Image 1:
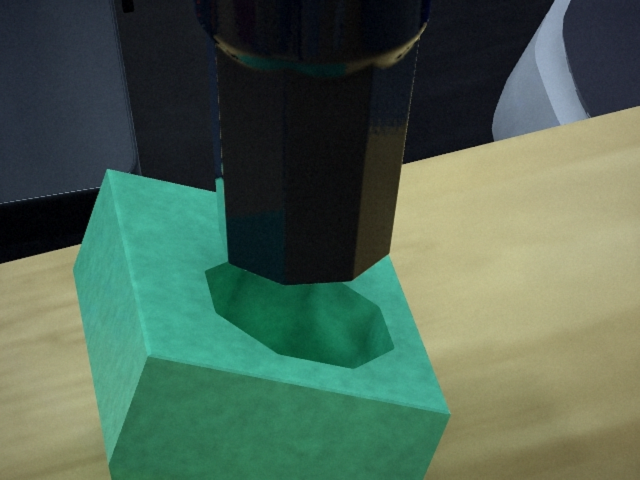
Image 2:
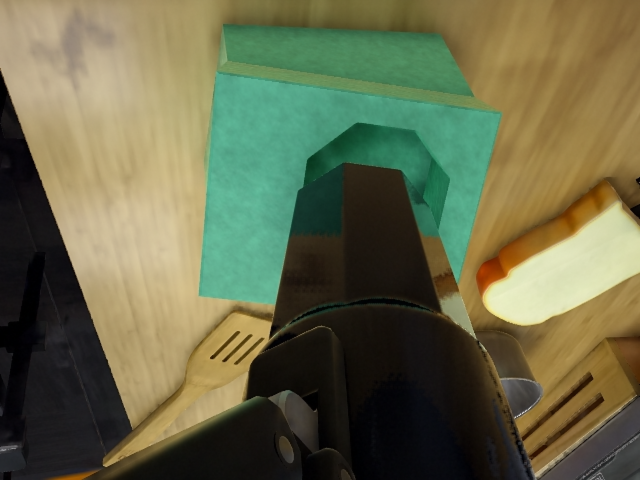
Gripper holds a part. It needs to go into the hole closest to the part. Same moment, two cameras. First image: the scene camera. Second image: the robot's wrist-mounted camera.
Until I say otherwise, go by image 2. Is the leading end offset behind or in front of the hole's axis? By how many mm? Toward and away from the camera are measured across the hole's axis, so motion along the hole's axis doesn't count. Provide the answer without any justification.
0.1 mm behind
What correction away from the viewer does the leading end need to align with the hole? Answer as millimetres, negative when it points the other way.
-0.1
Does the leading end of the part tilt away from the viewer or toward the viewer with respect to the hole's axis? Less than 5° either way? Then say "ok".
Toward
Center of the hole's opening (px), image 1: [299, 309]
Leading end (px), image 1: [303, 242]
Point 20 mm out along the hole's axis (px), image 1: [320, 256]
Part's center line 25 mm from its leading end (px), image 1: [306, 172]
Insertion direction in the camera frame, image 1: [-0.32, 0.84, 0.44]
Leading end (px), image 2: [359, 220]
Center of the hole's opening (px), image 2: [374, 197]
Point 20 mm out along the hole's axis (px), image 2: [380, 213]
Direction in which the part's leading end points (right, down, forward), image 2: [0.01, -0.63, 0.78]
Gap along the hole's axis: 19.6 mm
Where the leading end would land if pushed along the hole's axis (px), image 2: [354, 204]
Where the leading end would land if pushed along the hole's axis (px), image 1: [283, 294]
